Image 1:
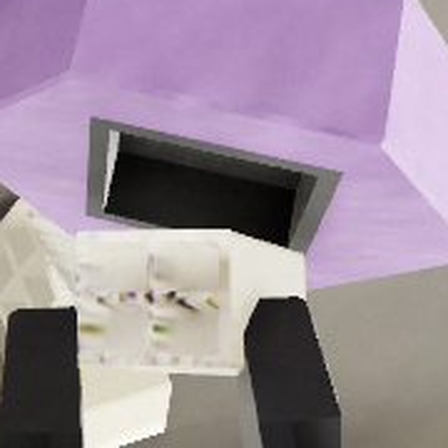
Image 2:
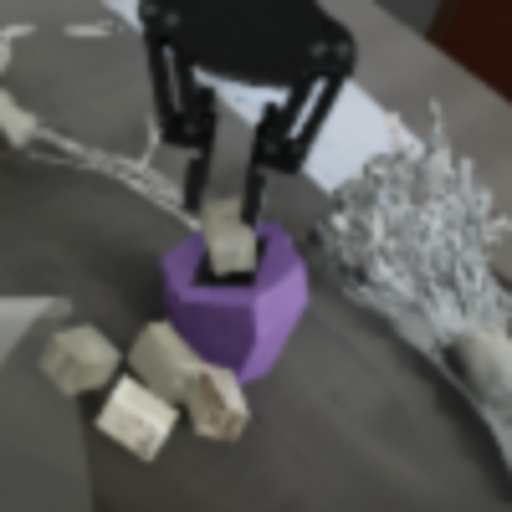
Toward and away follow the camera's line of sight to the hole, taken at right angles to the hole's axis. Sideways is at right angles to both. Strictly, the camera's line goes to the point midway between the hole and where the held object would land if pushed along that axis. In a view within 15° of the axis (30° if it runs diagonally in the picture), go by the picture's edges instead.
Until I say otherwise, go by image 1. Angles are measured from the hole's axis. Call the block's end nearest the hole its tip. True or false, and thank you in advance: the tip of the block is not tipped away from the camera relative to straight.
True
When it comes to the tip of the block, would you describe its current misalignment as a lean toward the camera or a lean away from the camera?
Toward
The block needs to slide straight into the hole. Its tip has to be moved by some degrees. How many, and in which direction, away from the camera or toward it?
11 degrees, away from the camera.
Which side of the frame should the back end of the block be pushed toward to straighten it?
Left
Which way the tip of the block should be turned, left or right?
It should be turned to the right.
